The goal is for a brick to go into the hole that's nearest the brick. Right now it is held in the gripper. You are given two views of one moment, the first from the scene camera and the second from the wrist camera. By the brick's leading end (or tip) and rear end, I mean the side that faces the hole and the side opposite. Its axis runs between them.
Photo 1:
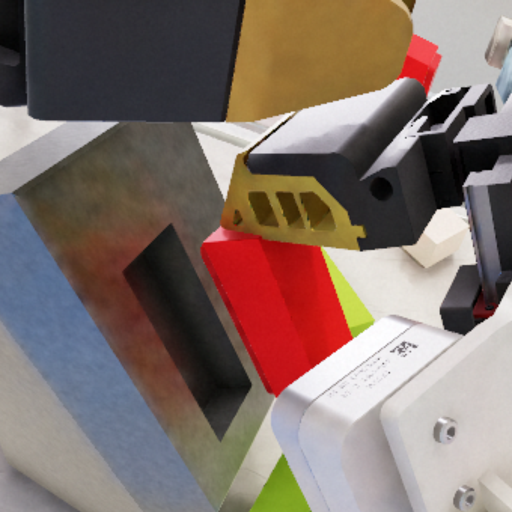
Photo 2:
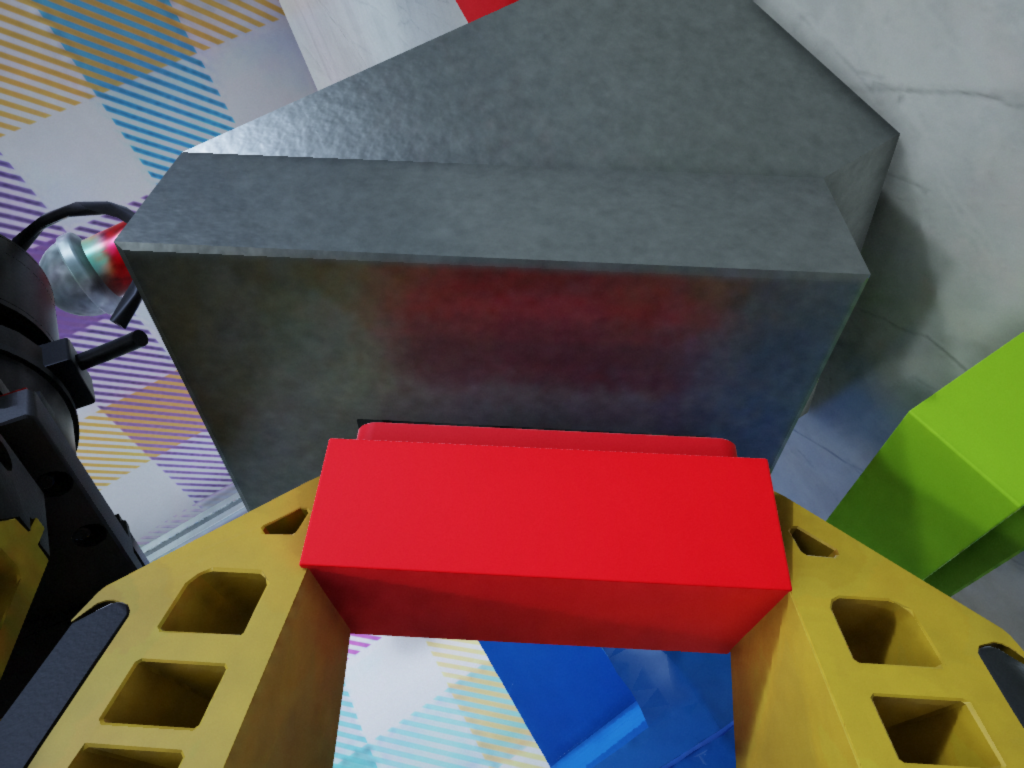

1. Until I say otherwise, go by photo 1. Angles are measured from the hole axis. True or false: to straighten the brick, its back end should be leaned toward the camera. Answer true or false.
false
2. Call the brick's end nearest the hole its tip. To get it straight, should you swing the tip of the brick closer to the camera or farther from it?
closer
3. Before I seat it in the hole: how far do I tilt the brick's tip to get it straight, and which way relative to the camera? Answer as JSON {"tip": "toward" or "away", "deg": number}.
{"tip": "toward", "deg": 6}
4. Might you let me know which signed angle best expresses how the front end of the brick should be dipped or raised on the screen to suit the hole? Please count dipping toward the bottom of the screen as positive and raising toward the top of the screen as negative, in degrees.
+4°
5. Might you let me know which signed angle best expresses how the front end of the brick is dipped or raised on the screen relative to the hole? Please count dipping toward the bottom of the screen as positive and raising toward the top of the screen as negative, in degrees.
-4°
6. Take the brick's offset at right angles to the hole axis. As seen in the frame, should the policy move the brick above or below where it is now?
Below
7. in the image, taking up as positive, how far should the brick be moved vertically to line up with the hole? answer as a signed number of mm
-7.3 mm
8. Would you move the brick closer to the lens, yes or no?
Yes
